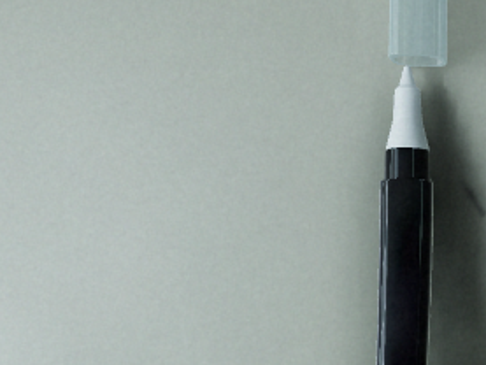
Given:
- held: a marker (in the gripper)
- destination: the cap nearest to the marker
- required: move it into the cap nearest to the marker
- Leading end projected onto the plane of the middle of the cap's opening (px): (407, 62)
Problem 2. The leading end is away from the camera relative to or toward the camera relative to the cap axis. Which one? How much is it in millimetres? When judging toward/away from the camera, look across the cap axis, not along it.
Away, 2.1 mm
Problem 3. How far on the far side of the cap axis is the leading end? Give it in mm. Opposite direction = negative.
2.1
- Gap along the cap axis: 0.5 mm
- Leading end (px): (407, 65)
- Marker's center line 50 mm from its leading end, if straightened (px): (396, 316)
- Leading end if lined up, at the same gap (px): (418, 63)
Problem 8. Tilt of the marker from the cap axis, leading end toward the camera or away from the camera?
Away
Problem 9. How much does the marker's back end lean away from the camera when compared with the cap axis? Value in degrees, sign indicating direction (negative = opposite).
-8
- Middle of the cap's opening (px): (418, 60)
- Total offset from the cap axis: 2.9 mm
